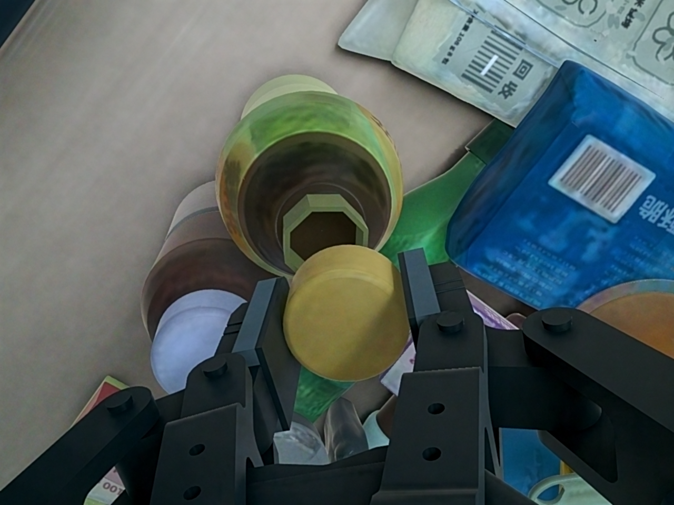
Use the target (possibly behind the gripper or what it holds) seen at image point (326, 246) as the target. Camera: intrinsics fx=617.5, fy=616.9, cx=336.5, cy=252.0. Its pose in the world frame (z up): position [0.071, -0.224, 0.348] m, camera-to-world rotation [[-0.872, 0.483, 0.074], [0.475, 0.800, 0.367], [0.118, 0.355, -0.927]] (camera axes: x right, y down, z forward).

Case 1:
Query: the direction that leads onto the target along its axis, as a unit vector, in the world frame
[0.00, 0.00, -1.00]
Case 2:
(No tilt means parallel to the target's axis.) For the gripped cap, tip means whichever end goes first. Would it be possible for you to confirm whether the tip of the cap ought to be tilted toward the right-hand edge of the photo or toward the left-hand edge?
It ought to be tilted toward the left-hand edge.
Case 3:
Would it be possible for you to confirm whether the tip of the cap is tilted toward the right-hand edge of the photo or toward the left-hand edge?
It is tilted toward the right-hand edge.
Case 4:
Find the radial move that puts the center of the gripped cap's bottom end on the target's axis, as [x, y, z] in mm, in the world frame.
[-0.2, -7.9, 0.0]
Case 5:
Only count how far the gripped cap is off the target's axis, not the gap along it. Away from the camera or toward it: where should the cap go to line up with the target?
Toward it
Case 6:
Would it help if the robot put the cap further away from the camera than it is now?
No
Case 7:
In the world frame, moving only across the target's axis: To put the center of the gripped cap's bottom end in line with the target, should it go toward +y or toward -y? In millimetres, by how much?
-y, 7.9 mm
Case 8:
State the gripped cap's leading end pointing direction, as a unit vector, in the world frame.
[-0.16, 0.06, -0.99]
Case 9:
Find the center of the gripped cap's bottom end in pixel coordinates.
[348, 298]
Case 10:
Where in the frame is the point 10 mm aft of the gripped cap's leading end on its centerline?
[347, 316]
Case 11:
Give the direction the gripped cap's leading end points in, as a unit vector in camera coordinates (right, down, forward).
[0.05, -0.38, 0.93]
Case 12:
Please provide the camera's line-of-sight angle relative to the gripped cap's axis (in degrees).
26°
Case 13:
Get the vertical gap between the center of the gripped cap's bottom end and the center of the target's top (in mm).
20.5 mm
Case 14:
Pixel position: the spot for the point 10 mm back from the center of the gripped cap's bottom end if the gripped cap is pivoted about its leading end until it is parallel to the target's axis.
[354, 315]
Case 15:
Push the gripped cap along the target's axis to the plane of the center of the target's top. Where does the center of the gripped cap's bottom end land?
[339, 268]
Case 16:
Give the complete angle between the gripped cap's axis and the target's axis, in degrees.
10°
